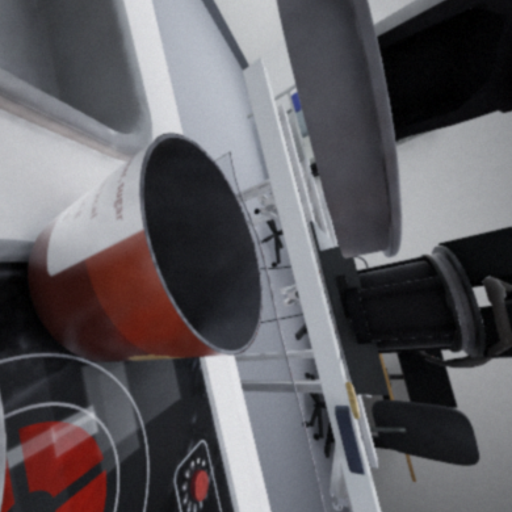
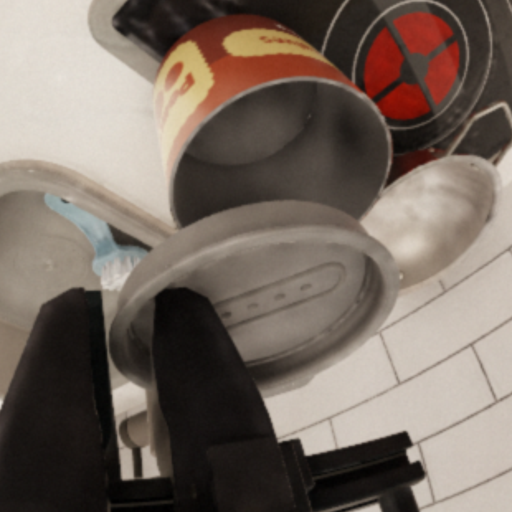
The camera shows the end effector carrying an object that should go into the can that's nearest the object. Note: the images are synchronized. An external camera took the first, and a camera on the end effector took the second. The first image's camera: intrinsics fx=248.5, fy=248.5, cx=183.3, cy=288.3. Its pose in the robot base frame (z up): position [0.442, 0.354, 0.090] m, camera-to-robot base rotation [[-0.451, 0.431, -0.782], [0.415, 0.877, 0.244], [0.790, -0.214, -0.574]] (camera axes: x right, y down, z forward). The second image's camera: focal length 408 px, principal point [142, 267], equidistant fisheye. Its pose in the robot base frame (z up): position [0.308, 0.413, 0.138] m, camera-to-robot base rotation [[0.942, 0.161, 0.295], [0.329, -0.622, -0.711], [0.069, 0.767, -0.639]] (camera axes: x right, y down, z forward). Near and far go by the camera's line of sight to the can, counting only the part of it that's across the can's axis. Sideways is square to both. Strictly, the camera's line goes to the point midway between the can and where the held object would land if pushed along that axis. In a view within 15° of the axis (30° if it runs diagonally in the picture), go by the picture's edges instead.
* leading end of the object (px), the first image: [313, 143]
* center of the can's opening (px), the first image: [219, 244]
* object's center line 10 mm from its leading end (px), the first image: [359, 120]
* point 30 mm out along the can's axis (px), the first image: [332, 203]
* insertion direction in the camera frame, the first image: [-0.79, 0.21, 0.57]
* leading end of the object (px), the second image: [251, 301]
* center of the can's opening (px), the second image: [287, 186]
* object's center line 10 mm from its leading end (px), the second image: [261, 338]
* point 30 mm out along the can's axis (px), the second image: [327, 273]
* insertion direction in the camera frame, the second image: [-0.07, -0.77, 0.64]
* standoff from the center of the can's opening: 2.9 cm
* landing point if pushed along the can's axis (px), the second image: [226, 214]
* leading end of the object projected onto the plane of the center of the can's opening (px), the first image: [215, 192]
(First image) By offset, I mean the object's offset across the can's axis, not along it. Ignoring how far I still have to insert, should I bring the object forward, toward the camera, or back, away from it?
I should bring it forward.
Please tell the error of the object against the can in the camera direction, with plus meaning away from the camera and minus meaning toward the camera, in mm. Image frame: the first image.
+11 mm
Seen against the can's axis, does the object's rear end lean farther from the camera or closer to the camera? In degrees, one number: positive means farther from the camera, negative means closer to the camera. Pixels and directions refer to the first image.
0
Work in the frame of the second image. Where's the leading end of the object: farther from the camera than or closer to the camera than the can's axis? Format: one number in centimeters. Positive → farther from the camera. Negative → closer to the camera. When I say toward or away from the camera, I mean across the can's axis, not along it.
0.1
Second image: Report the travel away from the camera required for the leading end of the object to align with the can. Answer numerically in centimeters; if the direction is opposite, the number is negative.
-0.1
